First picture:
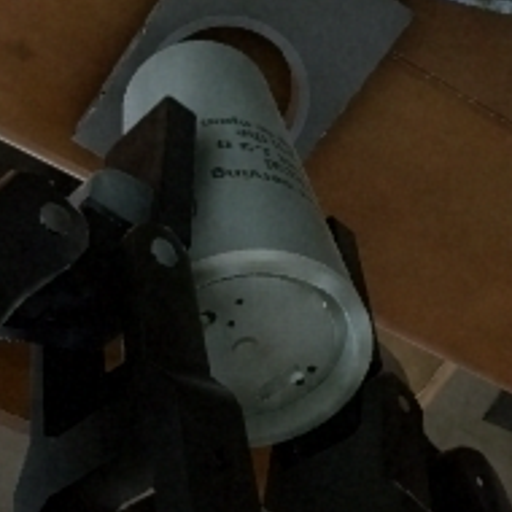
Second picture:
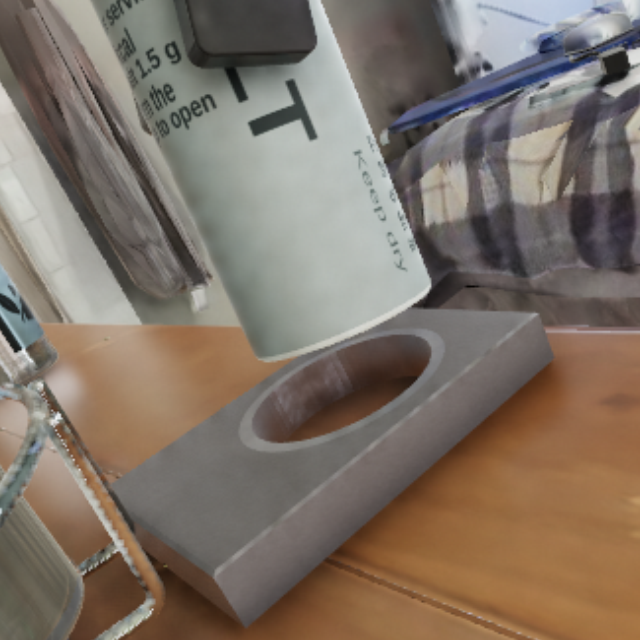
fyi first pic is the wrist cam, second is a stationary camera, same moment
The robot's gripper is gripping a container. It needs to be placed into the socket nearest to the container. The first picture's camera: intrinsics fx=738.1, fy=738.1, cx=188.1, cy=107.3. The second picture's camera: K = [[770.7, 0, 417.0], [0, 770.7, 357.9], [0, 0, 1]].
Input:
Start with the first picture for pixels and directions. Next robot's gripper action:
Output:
Swing the container's rear end 9° nearer to the camera, pivoting on its leading end. Move the container 8.3 mm to the right and 4.6 mm further from the camera. Then guide it straight in.
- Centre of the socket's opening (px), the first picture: [224, 99]
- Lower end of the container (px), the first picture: [197, 107]
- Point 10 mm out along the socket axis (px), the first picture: [227, 109]
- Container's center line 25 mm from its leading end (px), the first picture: [206, 151]
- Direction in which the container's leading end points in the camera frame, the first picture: [-0.08, -0.44, 0.89]
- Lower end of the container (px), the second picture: [345, 322]
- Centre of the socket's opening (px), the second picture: [340, 384]
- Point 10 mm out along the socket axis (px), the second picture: [322, 347]
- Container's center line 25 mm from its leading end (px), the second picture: [298, 213]
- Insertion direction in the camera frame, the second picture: [0.37, 0.85, 0.38]
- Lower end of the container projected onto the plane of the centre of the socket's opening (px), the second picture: [372, 381]
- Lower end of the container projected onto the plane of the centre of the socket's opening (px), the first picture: [194, 92]
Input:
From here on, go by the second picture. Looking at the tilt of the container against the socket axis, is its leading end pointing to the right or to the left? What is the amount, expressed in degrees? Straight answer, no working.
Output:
Left, 2°
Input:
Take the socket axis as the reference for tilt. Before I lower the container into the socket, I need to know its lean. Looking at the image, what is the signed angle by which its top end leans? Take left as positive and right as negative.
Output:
-2°
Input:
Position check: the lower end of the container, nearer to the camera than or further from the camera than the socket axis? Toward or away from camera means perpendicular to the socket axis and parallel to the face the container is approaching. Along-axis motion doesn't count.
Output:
Nearer
